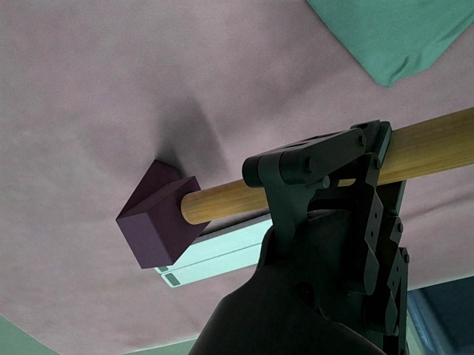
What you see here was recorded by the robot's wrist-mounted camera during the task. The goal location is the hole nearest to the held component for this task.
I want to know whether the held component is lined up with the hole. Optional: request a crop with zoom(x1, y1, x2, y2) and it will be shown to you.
zoom(120, 140, 300, 320)
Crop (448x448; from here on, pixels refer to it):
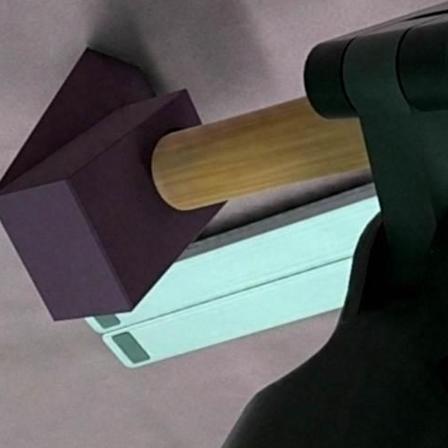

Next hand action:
Tilt the held component's back end 3.1 degrees away from the camera, pivoting on its leading end. Move the held component 2.1 mm up in the image and 13.8 mm away from the camera. Then push it straight in.
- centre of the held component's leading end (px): [176, 172]
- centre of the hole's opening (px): [182, 164]
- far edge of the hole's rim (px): [204, 160]
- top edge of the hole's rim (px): [173, 127]
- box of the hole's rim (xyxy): [156, 127, 205, 203]
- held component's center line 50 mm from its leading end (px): [296, 141]
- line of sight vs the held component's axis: 49.5 degrees
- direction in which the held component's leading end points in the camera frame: [-0.83, 0.25, 0.50]
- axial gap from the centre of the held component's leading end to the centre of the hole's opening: 7.3 mm
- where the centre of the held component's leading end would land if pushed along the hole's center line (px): [160, 176]
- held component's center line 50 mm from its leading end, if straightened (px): [300, 143]
